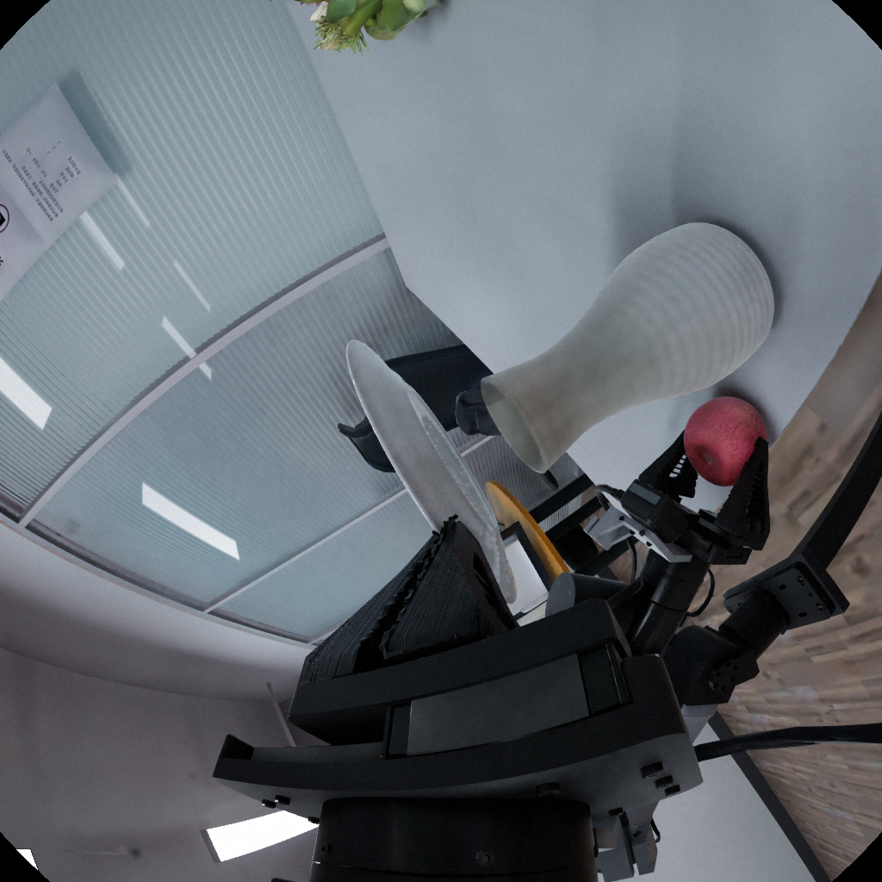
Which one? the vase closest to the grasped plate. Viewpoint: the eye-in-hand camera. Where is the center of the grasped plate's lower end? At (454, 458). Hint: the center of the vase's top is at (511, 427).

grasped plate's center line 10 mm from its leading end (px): (437, 468)
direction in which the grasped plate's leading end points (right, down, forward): [0.84, -0.53, -0.11]
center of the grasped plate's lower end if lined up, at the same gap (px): (457, 462)
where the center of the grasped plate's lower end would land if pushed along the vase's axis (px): (508, 423)
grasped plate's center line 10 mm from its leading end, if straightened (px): (437, 468)

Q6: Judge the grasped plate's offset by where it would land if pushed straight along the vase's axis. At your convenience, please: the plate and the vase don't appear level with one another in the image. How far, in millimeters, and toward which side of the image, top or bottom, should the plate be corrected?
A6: Toward the bottom, 2.6 mm

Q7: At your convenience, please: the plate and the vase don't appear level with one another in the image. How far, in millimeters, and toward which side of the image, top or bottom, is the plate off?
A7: Toward the top, 2.6 mm

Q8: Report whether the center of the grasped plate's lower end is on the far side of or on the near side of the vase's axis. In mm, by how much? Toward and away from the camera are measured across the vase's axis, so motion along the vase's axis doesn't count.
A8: far side, 1.3 mm

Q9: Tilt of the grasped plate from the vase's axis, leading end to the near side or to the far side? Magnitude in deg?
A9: near side, 10 degrees

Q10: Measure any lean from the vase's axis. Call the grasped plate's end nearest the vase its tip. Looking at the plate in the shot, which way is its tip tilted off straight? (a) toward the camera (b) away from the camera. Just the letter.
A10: a
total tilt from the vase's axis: 11 degrees
